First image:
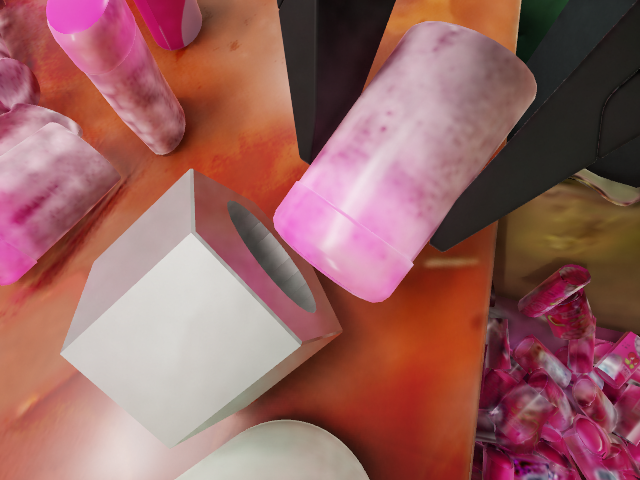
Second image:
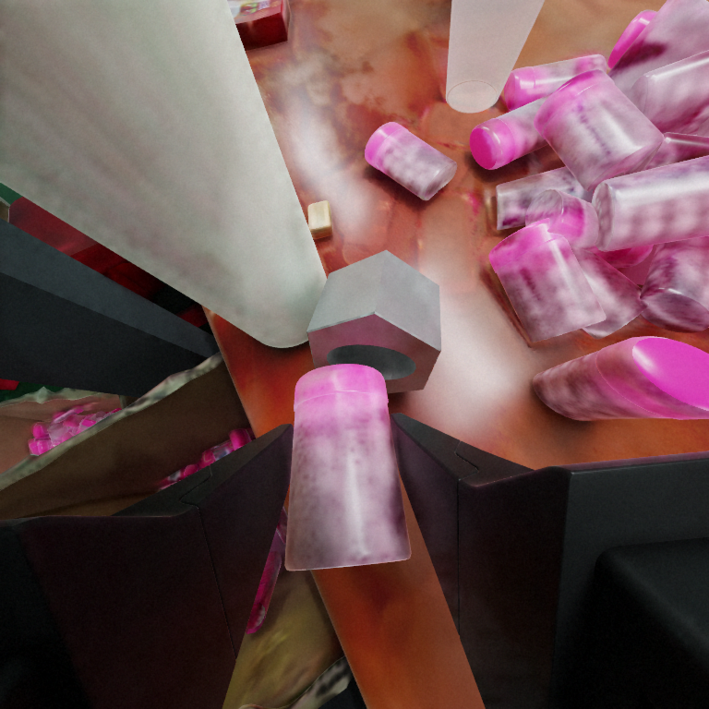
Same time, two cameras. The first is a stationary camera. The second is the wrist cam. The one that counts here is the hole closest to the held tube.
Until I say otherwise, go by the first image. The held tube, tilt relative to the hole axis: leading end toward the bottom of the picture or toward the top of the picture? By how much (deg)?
Down, 14 degrees
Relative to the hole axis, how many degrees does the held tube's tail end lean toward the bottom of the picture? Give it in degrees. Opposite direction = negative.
-14
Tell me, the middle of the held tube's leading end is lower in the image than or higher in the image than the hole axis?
Lower
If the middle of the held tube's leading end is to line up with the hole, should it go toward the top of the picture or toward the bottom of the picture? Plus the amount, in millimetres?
Up, 10.9 mm
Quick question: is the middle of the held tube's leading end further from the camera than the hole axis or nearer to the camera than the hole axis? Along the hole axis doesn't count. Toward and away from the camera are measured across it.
Nearer
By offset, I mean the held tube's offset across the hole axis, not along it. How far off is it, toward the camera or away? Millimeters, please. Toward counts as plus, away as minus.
+5.0 mm
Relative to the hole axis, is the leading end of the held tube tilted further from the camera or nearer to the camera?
Nearer
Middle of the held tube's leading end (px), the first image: (319, 266)
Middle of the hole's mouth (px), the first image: (272, 253)
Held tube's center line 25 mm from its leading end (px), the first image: (376, 188)
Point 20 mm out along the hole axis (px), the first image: (325, 207)
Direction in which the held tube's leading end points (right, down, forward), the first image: [-0.59, 0.81, 0.07]
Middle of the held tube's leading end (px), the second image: (339, 375)
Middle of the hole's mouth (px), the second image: (370, 363)
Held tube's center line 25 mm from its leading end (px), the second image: (342, 432)
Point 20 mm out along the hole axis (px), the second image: (363, 403)
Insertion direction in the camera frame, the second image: [0.18, -0.79, 0.59]
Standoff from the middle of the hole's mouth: 9.1 mm
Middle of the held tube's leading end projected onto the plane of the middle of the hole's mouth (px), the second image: (343, 358)
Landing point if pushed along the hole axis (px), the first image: (293, 287)
